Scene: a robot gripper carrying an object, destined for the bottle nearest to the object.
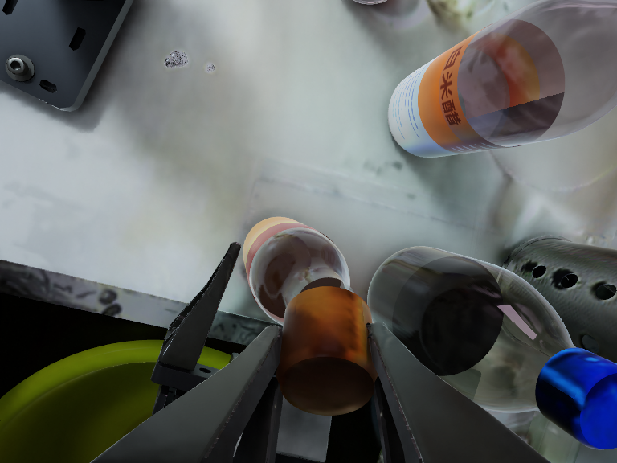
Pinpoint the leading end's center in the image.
[327, 319]
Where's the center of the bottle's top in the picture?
[326, 309]
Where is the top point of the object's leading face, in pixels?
[327, 286]
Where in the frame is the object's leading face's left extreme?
[284, 315]
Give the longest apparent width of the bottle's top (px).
67
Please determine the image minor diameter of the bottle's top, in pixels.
62
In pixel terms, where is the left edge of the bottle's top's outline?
[293, 312]
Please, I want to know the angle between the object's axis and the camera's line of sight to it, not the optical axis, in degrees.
45.4
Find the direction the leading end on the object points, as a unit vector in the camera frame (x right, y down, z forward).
[0.05, -0.54, 0.84]
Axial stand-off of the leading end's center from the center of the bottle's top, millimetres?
10 mm
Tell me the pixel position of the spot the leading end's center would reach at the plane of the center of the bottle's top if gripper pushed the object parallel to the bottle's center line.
[321, 311]
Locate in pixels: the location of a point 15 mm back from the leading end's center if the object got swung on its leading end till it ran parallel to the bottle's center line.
[339, 334]
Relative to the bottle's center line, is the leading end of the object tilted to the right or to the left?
Right
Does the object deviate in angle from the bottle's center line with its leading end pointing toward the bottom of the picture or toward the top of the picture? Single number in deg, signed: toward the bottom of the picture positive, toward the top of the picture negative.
-26.5
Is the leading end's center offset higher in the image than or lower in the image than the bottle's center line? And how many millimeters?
0 mm
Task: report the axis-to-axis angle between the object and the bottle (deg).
30.1
